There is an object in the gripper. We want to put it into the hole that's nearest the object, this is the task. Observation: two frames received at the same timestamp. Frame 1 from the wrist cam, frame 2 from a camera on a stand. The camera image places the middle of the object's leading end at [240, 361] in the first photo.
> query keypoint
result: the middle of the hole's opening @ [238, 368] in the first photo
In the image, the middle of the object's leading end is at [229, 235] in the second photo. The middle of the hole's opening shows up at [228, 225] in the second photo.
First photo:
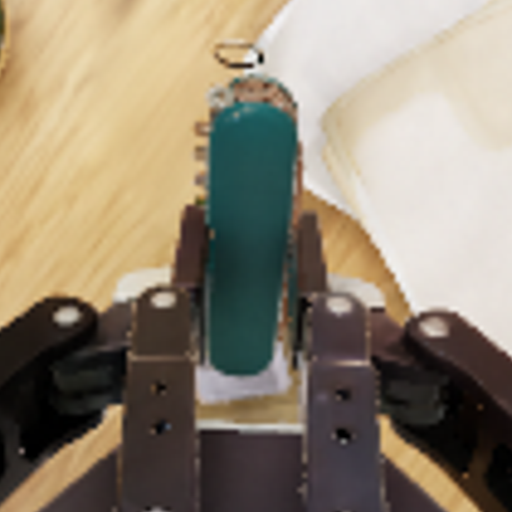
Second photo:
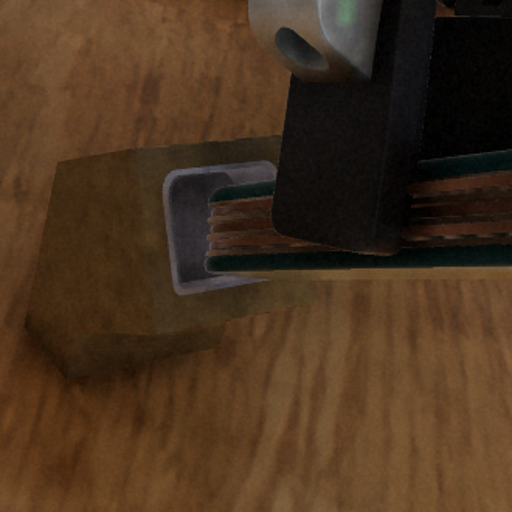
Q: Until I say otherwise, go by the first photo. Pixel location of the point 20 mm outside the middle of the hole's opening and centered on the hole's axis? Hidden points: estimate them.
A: [238, 322]

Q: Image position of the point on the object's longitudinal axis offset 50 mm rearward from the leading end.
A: [245, 234]

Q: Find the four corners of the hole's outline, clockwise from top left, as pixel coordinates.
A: [191, 348], [273, 336], [288, 389], [200, 402]

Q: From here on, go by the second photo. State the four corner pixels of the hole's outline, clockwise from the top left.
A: [165, 176], [274, 164], [287, 271], [179, 290]

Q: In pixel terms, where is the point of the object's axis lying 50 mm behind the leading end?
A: [438, 222]

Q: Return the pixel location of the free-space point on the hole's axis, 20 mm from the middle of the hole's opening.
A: [302, 219]

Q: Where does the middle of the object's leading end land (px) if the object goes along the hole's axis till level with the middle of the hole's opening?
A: [226, 236]

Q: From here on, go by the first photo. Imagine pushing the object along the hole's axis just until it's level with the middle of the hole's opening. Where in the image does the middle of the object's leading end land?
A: [240, 362]

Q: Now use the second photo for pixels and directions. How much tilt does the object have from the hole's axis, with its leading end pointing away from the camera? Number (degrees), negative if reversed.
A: 1

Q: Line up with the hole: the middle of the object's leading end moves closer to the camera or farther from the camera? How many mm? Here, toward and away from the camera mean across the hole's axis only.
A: farther, 0.6 mm

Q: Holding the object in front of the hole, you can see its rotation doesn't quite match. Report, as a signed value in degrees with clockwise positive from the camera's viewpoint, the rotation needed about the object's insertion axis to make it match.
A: -12 degrees

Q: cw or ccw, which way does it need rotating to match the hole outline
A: ccw

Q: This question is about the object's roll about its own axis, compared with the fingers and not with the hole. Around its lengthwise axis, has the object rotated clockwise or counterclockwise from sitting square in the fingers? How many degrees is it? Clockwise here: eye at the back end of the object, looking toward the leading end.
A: clockwise, 1 degree
